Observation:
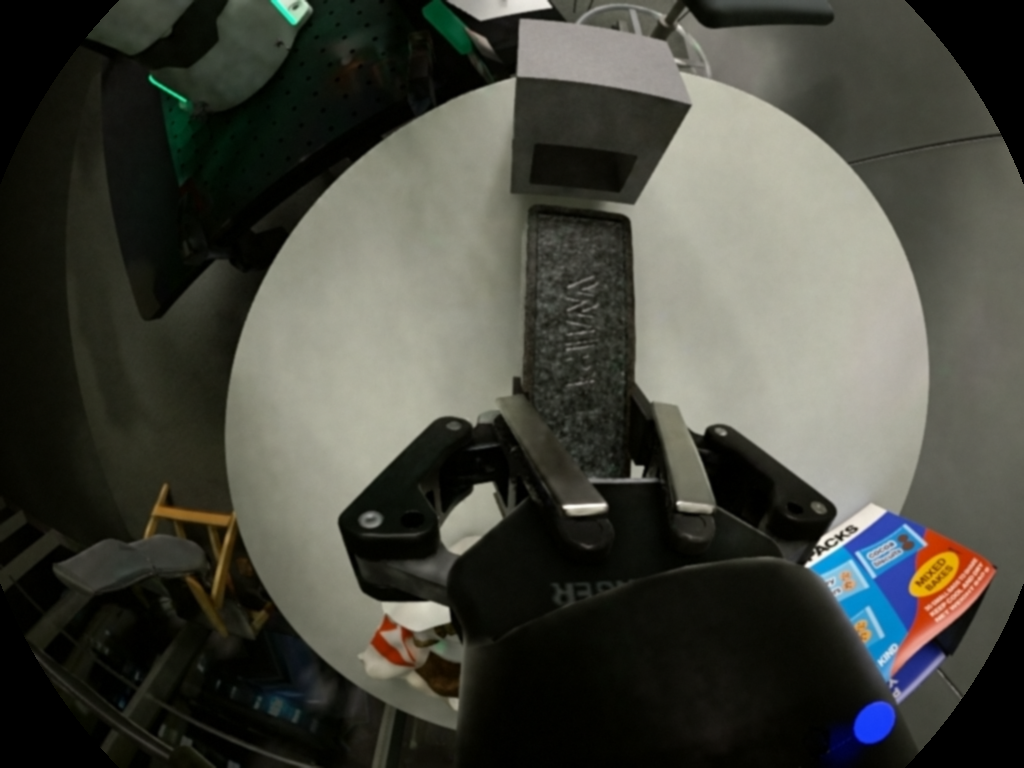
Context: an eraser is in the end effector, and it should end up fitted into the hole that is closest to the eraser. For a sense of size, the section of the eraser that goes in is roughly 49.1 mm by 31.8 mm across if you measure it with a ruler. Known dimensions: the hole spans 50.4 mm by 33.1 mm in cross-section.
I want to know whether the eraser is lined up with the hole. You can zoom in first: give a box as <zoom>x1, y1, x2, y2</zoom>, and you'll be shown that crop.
<zoom>370, 70, 810, 510</zoom>
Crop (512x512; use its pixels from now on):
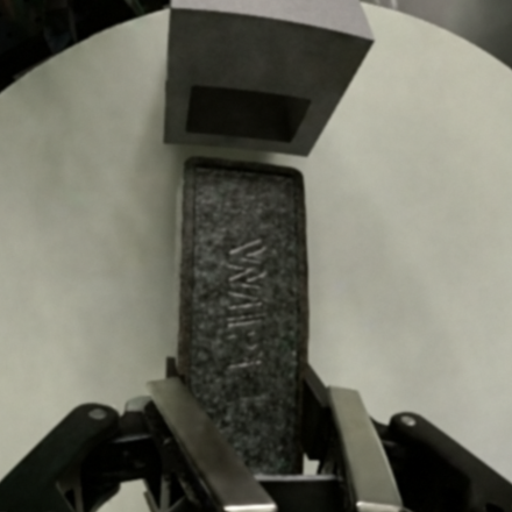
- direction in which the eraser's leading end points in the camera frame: [0.03, -1.00, 0.04]
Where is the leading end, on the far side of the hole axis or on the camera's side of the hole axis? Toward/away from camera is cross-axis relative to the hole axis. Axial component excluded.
far side
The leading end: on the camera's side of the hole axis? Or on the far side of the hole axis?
far side
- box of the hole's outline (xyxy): [185, 84, 312, 143]
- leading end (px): [237, 176]
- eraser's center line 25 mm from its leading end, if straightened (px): [239, 228]
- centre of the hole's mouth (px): [246, 115]
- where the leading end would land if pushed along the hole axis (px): [234, 126]
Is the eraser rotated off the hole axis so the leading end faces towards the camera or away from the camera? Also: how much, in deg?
5° towards
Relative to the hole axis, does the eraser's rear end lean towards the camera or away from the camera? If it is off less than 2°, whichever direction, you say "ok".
away
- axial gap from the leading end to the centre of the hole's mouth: 27.3 mm
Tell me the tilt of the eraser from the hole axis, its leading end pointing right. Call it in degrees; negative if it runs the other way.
1
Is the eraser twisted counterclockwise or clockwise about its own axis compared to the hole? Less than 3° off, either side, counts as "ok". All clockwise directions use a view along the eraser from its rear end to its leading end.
ok
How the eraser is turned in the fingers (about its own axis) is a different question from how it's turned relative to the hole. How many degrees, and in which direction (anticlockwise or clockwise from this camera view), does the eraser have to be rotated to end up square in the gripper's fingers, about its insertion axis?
2°, anticlockwise
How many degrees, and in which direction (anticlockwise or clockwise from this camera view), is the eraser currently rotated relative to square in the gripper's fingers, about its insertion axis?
2°, clockwise
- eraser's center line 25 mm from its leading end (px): [238, 230]
